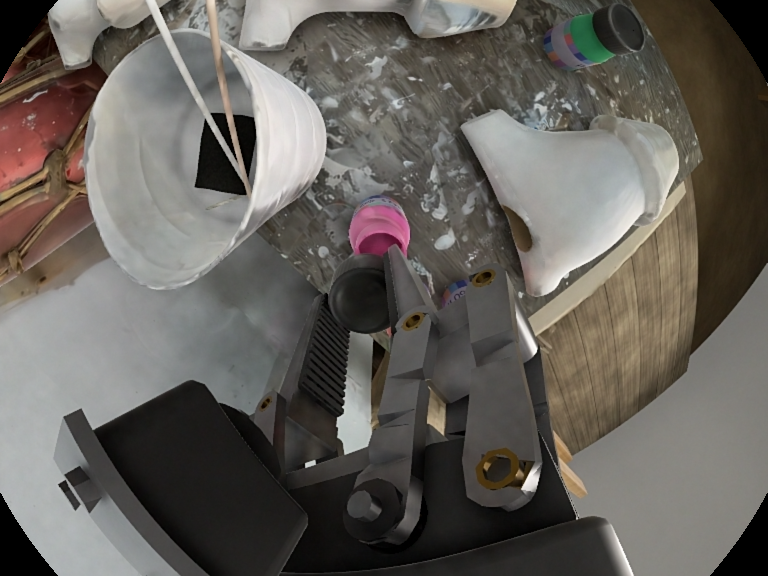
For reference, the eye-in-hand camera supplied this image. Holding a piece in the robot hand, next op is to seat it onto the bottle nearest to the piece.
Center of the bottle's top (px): (380, 255)
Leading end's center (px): (367, 286)
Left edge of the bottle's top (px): (353, 255)
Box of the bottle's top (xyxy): [354, 230, 407, 279]
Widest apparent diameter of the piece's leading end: 71 px
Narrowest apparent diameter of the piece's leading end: 63 px
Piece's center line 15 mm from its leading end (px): (366, 301)
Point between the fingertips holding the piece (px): (366, 288)
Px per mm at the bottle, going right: 1.9
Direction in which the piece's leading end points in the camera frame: [-0.04, -0.46, 0.89]
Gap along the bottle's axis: 15.1 mm
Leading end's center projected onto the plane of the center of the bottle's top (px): (367, 273)
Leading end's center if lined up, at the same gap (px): (381, 266)

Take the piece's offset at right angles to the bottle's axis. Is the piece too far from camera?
Yes

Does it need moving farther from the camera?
No.
